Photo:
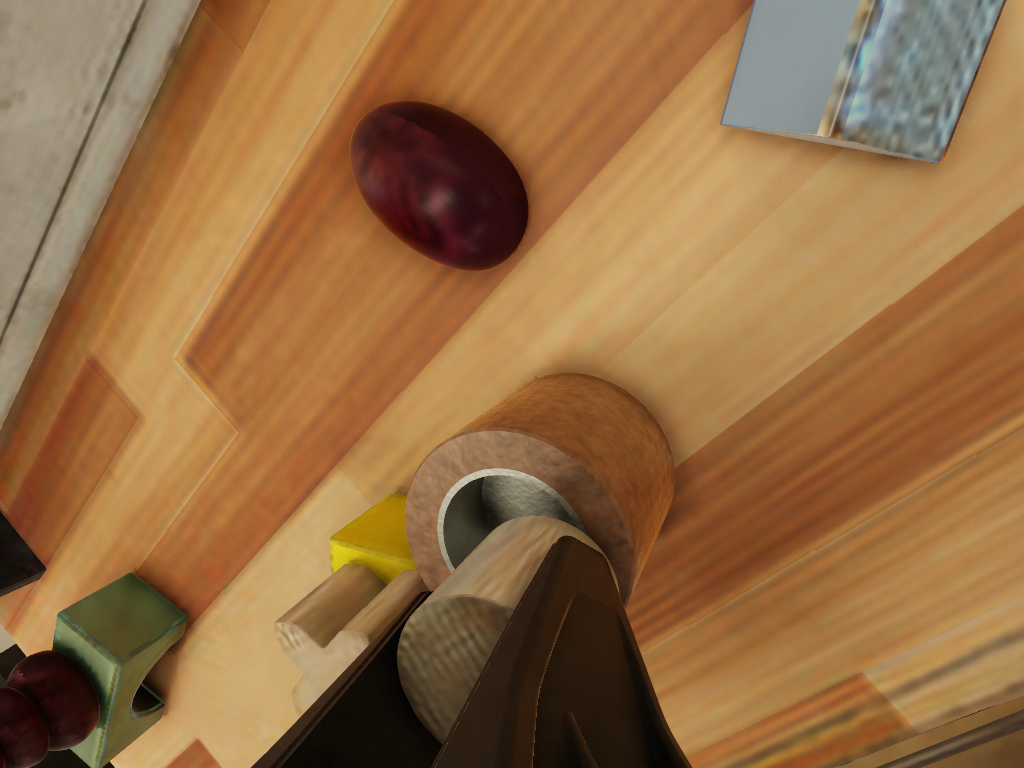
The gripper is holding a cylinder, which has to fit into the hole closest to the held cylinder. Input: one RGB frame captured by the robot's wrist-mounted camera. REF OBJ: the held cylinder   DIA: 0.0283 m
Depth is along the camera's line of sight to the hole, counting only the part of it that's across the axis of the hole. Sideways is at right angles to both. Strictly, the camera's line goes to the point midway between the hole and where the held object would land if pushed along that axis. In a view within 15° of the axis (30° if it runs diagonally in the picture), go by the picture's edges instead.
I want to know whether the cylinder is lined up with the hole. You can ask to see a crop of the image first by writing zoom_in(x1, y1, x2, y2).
zoom_in(330, 318, 780, 768)
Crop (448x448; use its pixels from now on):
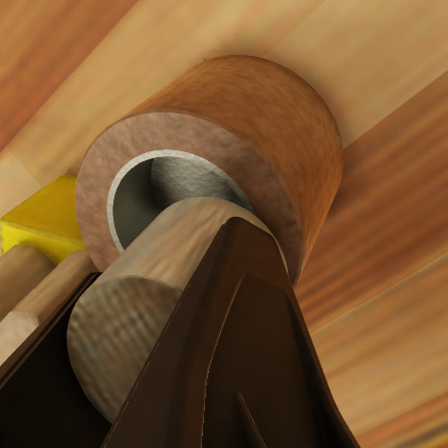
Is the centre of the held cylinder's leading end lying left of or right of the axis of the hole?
Right
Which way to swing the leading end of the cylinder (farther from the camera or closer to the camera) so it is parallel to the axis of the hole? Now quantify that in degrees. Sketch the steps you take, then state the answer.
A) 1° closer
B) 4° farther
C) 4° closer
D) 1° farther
If it were straight, the cylinder would be seen about 38° from end-on
It's seen about 34° from end-on
Its rear end leans 38 - 34 = 4° closer to the camera, so its leading end points farther from the camera
Answer: C
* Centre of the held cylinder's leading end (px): (214, 266)
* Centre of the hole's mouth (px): (180, 227)
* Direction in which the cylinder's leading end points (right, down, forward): [0.36, -0.20, 0.91]
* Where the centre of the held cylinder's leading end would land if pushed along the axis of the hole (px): (220, 258)
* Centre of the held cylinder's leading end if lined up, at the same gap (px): (173, 235)
